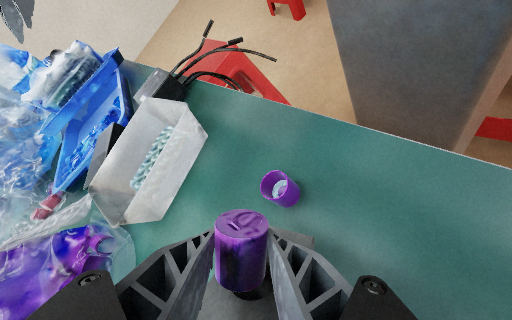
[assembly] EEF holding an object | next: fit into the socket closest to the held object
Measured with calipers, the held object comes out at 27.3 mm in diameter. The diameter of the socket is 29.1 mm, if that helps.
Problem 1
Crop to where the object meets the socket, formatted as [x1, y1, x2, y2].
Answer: [190, 190, 320, 320]
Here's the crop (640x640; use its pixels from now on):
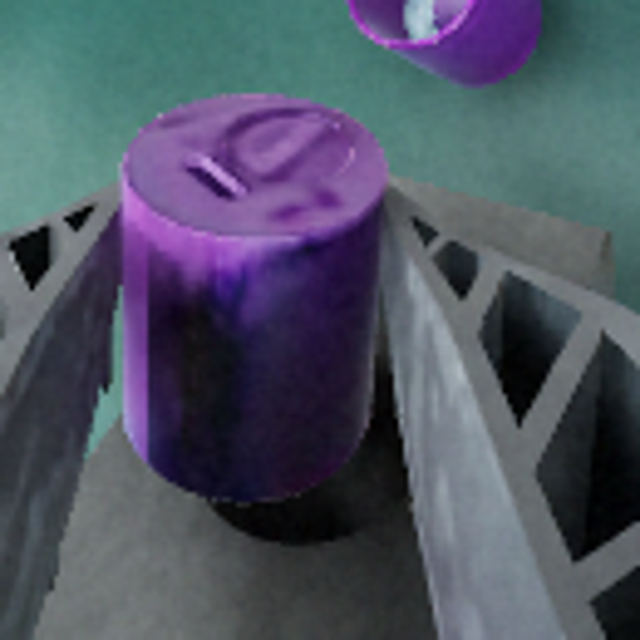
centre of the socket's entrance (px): (312, 410)
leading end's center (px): (248, 397)
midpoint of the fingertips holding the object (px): (254, 250)
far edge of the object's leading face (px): (228, 313)
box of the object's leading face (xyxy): [124, 311, 369, 504]
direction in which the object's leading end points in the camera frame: [-0.05, 0.97, 0.25]
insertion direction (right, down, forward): [0.14, 0.90, 0.41]
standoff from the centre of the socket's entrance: 4 mm
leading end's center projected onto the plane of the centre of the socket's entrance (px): (254, 420)
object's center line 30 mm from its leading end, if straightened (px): (196, 191)
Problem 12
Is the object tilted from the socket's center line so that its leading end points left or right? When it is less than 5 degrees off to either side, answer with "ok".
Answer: left
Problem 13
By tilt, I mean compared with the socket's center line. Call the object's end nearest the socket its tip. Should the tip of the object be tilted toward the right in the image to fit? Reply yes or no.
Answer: yes
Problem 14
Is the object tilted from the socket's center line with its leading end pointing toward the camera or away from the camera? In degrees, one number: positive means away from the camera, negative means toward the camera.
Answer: -7
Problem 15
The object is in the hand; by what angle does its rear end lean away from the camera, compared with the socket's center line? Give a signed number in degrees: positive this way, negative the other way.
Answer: 7
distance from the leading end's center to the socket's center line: 7 mm
